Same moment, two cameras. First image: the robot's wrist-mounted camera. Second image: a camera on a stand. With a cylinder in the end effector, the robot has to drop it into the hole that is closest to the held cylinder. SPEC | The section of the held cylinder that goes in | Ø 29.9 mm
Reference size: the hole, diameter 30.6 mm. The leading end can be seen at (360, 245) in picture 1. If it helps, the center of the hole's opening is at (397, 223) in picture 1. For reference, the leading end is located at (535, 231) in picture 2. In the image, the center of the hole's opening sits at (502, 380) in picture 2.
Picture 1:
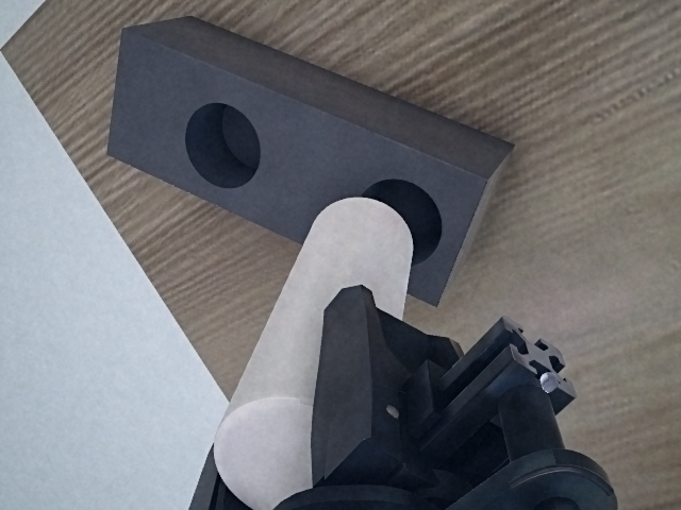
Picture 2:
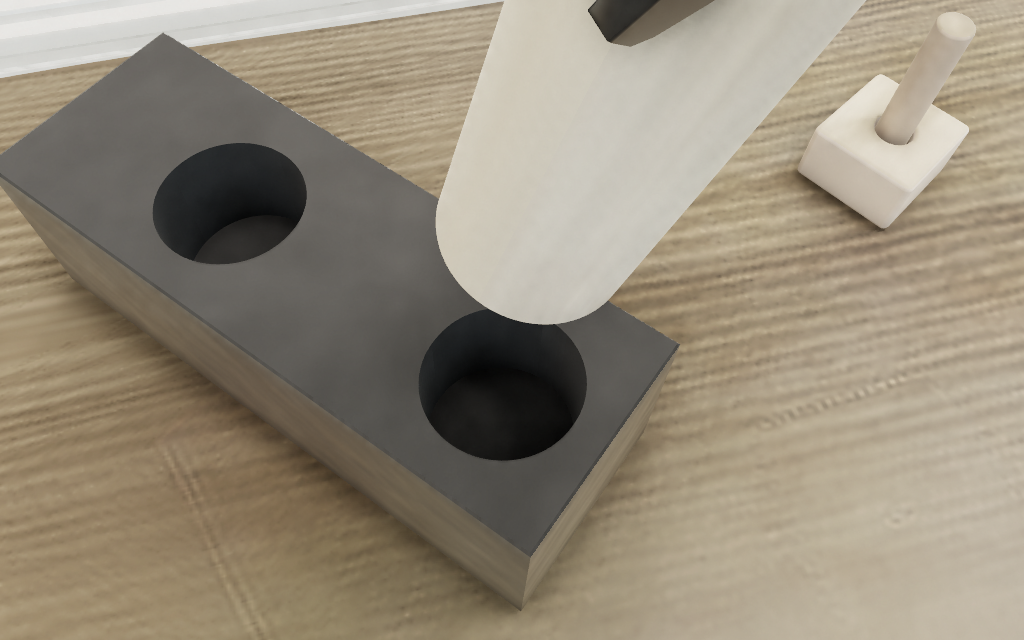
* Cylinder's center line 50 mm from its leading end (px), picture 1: (330, 343)
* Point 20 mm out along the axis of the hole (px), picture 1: (376, 245)
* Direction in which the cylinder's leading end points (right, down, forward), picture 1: [0.16, -0.45, 0.88]
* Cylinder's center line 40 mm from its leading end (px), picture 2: (631, 58)
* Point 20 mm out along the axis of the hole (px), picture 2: (505, 326)
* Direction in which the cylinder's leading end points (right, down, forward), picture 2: [-0.23, 0.36, 0.90]
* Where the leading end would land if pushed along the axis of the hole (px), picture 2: (524, 350)
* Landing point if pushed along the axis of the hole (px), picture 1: (402, 203)
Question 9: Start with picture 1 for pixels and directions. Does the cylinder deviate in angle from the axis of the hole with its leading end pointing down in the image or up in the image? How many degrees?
Up, 3.5 degrees
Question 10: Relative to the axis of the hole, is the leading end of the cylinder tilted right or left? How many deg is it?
Left, 13.6 degrees
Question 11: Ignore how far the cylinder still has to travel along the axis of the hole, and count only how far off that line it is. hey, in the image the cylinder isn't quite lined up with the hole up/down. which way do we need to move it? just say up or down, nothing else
down
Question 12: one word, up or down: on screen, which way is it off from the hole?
up
